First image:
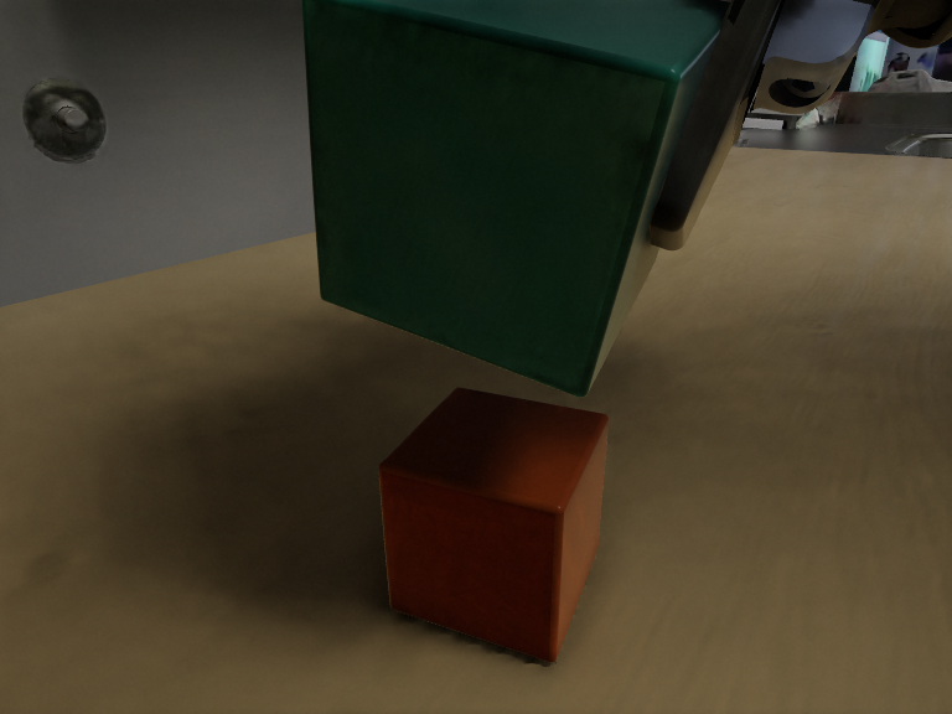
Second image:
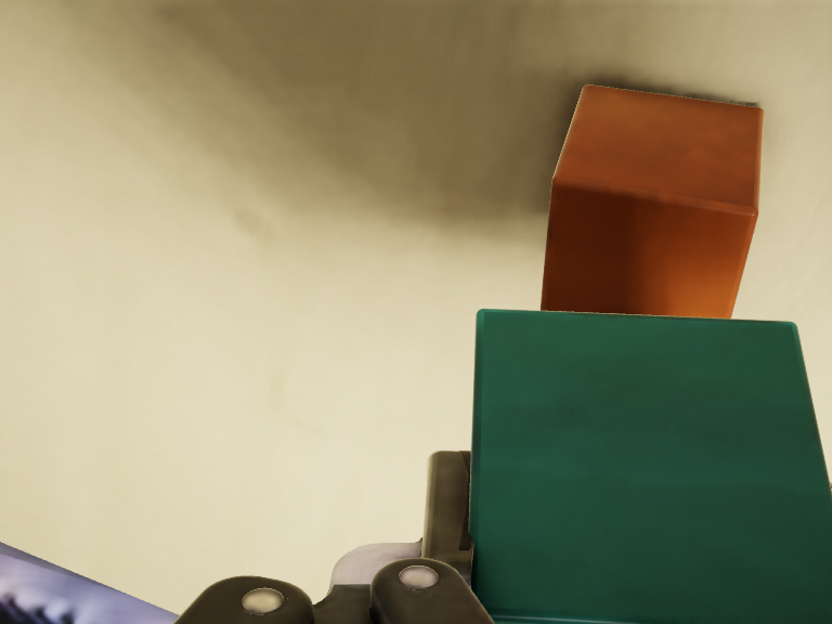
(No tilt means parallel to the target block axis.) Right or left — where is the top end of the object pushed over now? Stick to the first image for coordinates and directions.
It is pushed over to the right.
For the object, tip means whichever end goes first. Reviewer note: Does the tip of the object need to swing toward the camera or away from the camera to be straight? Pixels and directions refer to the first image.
The tip needs to swing 15° toward the camera.
